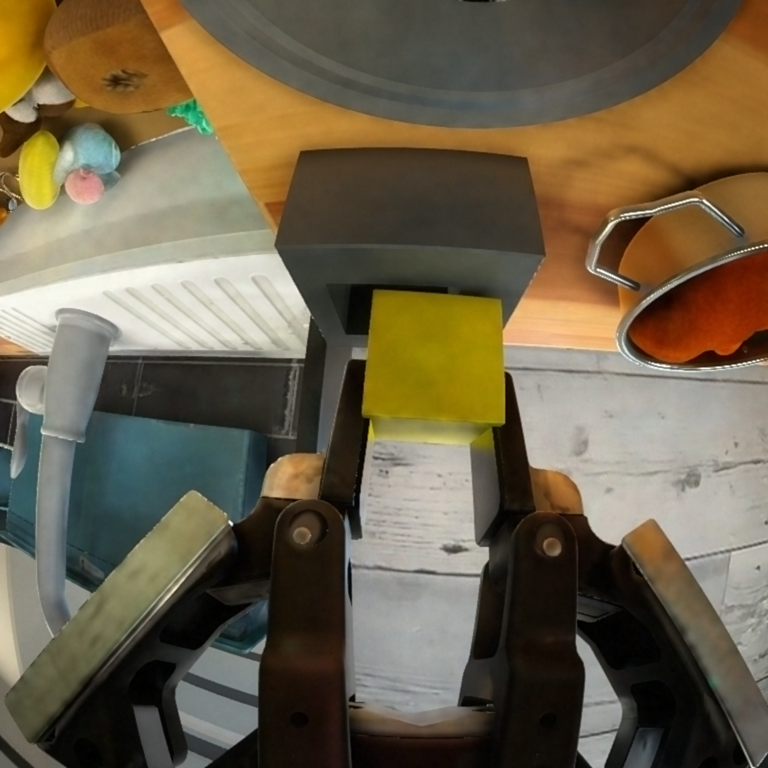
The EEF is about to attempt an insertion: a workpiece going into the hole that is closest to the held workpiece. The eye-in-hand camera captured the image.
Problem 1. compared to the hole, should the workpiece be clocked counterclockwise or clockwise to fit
counterclockwise

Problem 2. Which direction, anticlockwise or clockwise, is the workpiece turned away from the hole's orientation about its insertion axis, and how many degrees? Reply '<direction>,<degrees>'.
clockwise,3

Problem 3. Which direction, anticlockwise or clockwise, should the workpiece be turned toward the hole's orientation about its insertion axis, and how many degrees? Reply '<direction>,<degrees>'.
anticlockwise,3

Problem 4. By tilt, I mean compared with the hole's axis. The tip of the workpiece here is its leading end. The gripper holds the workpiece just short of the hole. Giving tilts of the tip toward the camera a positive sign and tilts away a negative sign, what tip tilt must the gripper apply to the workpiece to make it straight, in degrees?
+2°

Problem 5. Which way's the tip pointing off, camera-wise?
Away from the camera.

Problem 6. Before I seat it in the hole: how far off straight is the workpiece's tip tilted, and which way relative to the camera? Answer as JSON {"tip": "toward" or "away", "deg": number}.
{"tip": "away", "deg": 2}

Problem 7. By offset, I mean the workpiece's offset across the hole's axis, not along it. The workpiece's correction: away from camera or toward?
Away from the camera.

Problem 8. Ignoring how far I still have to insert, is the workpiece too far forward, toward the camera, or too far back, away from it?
It's too far forward.

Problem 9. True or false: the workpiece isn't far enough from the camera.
True

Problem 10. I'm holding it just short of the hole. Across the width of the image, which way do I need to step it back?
To the left.

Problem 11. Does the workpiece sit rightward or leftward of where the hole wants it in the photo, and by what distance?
Rightward, 10 mm
